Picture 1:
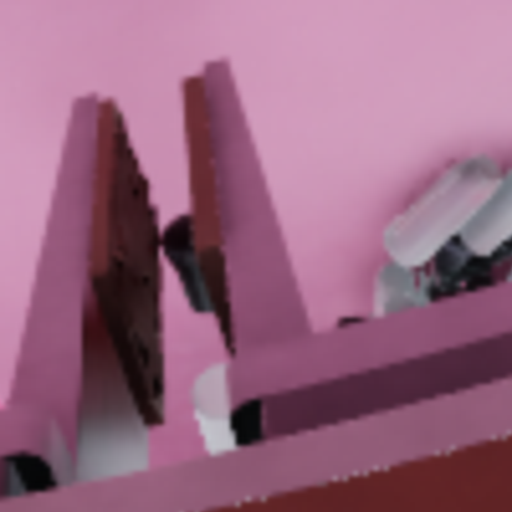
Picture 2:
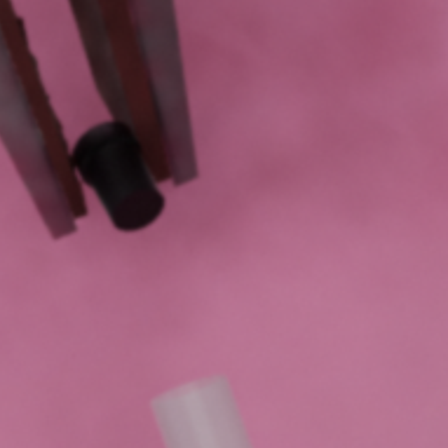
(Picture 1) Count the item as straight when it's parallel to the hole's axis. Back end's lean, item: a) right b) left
b
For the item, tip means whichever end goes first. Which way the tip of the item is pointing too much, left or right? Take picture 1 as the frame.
It points too much to the right.
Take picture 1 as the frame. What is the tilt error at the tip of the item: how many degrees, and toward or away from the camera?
22° toward the camera
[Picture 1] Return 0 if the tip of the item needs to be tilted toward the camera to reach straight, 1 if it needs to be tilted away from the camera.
1
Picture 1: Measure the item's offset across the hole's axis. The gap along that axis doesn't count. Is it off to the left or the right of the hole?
right
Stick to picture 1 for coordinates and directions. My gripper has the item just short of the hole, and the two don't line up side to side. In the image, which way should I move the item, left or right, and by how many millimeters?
Left, 2.2 mm
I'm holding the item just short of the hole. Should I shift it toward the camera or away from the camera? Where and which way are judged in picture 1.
I should shift it toward the camera.
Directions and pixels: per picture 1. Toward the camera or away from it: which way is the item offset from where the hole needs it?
Away
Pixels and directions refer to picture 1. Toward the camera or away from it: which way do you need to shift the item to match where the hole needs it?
Toward
